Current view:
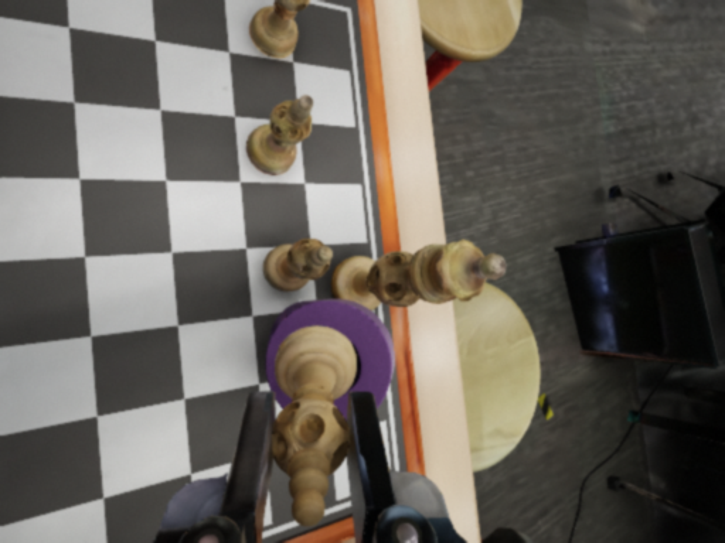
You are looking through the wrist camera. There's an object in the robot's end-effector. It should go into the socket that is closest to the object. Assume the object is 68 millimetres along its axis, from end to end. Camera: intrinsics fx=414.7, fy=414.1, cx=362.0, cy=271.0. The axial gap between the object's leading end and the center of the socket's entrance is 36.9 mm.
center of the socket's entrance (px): [327, 365]
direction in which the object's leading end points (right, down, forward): [-0.07, -0.31, 0.95]
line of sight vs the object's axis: 30°
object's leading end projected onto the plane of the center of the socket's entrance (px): [336, 343]
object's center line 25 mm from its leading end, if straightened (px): [296, 373]

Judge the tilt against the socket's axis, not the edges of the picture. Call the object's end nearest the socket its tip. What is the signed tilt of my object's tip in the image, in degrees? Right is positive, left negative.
-11°

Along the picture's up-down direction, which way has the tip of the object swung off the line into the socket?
Upward

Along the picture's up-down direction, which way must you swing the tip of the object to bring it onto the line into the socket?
Downward

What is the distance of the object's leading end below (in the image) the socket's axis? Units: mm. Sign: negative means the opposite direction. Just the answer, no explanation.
-10

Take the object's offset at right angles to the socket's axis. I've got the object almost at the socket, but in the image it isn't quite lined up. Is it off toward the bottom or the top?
top
